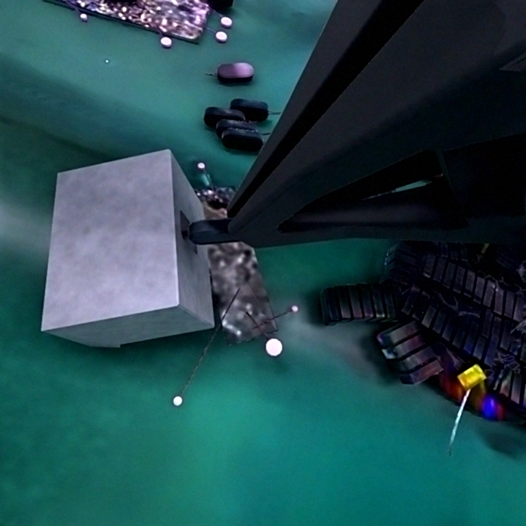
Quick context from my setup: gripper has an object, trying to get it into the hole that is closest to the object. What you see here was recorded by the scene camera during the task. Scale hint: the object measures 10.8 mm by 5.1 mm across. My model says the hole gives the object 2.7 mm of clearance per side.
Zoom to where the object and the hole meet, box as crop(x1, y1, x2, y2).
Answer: crop(140, 190, 240, 290)
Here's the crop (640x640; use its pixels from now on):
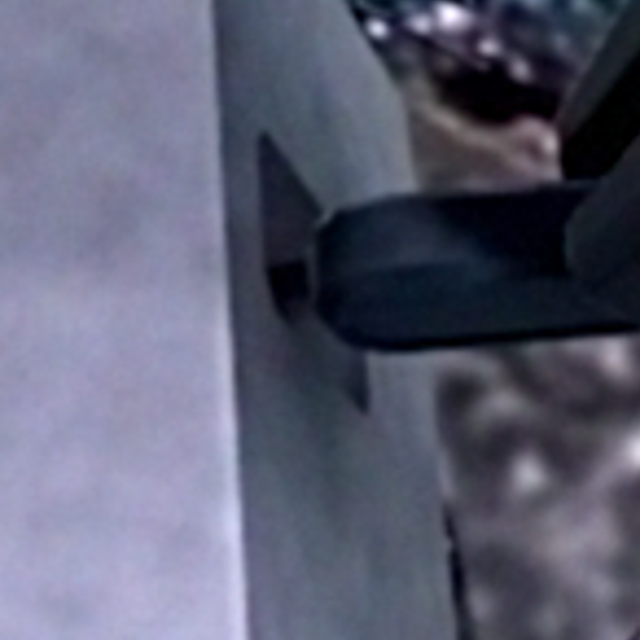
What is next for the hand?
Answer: Swing the object's back end 7° toward the top of the picture and 9° to the near side, pivoting on its leading end. Turn it 5° clockwise, as seen from its back end. Shift the object 2.6 mm to the far side. Then guide it straight in.
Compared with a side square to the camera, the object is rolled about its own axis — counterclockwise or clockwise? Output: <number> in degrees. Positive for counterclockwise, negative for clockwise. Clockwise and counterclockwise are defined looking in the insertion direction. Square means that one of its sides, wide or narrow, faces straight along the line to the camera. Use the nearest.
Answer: -23
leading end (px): (312,283)
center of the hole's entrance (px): (316,278)
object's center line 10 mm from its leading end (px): (508,267)
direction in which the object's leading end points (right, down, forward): [-0.99, 0.09, -0.11]
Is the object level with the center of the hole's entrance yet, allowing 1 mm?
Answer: yes
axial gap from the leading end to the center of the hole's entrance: 0.4 mm
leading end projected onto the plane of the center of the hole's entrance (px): (304,285)
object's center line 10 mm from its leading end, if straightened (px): (502,245)
